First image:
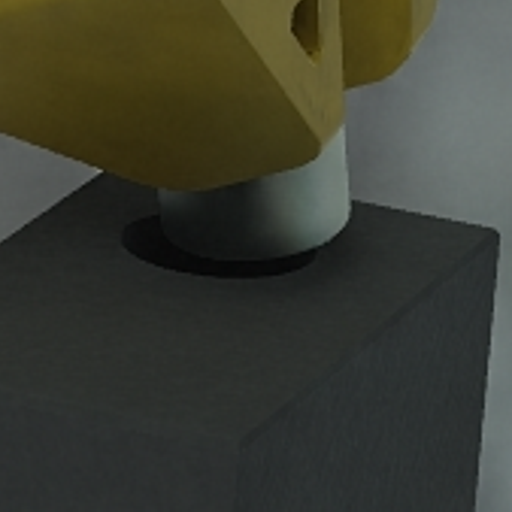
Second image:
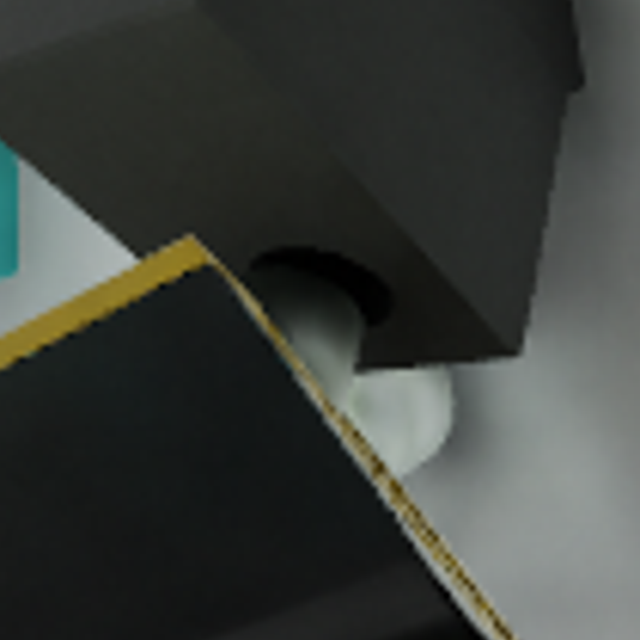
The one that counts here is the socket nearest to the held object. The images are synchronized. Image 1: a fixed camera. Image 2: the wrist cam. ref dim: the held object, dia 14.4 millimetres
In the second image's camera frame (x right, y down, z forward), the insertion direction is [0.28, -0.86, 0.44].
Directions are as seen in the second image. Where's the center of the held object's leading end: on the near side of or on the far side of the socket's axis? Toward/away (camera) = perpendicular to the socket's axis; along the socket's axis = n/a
far side

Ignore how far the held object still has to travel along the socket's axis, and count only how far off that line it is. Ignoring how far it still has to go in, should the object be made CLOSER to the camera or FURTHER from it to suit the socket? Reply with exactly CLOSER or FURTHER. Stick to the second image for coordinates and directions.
CLOSER

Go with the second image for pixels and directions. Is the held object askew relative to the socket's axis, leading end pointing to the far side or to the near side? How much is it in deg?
far side, 10°

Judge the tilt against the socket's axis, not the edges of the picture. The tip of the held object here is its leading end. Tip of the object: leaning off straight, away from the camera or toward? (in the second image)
Away

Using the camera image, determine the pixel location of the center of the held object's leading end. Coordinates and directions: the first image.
[256, 225]

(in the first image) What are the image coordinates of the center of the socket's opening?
[218, 244]

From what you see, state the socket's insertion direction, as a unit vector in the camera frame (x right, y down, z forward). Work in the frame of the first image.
[-0.07, 0.96, 0.26]

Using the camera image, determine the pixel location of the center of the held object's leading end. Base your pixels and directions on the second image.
[294, 312]

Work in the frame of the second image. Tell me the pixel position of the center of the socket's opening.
[320, 290]

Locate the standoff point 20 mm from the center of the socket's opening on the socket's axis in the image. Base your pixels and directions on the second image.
[270, 472]

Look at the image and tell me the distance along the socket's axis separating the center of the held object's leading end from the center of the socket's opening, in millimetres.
2.0 mm

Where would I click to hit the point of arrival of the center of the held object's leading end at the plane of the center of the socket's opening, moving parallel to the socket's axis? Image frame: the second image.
[299, 295]

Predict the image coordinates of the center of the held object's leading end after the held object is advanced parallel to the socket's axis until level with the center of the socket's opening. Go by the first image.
[254, 250]
